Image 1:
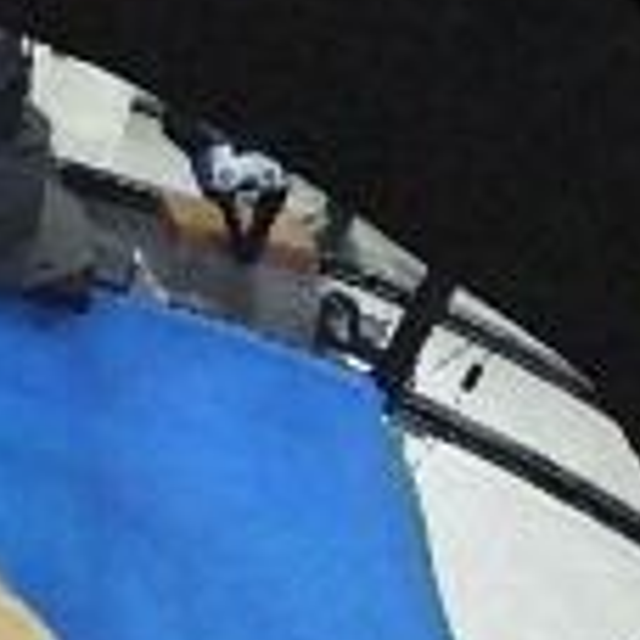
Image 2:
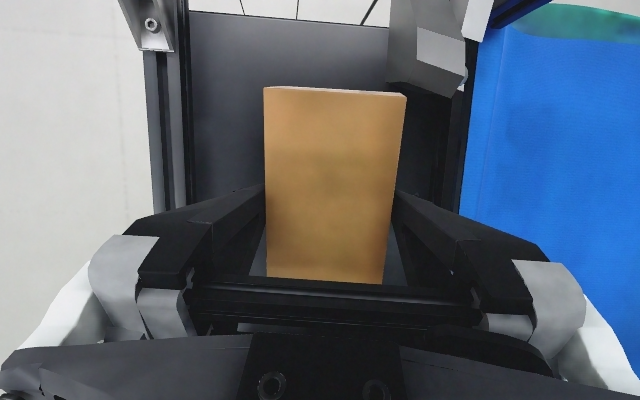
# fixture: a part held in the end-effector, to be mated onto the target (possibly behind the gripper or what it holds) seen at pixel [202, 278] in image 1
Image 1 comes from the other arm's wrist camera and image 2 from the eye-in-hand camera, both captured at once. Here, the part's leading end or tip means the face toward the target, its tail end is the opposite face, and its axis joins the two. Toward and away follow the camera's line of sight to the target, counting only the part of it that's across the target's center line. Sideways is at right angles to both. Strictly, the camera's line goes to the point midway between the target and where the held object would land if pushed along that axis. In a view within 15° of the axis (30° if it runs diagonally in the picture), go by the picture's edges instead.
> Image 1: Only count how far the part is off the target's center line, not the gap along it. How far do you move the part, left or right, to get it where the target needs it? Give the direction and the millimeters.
16.0 mm left
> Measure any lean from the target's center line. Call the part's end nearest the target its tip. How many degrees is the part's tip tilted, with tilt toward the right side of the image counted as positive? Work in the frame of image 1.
11°
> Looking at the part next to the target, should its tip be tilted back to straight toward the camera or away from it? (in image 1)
Its tip should be tilted back away from the camera.
